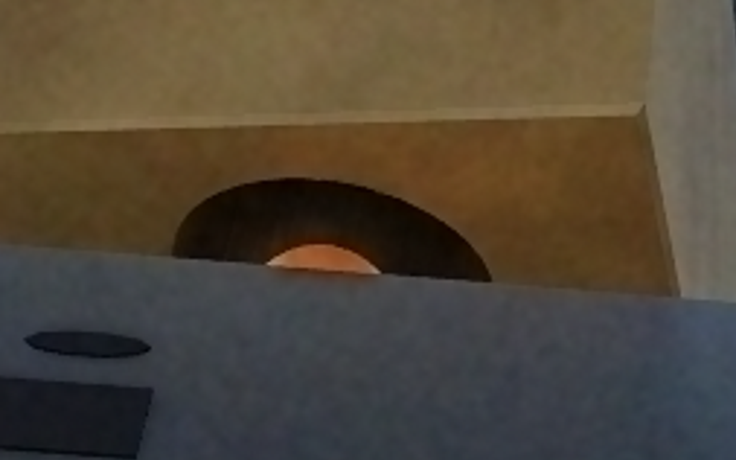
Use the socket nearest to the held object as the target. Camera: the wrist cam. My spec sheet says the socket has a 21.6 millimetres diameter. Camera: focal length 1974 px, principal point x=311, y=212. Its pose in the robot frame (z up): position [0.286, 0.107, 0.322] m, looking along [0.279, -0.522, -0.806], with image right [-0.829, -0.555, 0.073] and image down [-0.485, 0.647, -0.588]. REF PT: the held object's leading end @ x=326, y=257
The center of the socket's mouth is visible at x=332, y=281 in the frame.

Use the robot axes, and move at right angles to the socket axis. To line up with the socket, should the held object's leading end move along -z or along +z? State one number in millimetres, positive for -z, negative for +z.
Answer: 4.1

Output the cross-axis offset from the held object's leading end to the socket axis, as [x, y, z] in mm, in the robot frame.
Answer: [-0.5, -0.2, -4.1]
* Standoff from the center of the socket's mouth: 1.1 mm

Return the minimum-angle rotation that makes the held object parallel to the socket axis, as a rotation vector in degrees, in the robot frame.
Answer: [-1, 0, -5]

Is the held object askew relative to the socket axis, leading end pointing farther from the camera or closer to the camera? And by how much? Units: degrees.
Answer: Farther, 1.2°
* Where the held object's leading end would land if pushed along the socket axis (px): x=329, y=244
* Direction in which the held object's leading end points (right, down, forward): [0.09, -0.79, 0.61]

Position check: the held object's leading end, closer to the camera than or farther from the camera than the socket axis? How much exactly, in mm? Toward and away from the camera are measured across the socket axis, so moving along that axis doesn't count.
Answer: Closer, 4.1 mm

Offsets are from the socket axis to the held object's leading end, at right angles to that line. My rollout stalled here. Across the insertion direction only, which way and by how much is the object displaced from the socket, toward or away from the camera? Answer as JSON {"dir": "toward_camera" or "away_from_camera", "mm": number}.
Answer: {"dir": "toward_camera", "mm": 4.1}

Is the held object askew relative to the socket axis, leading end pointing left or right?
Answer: Left
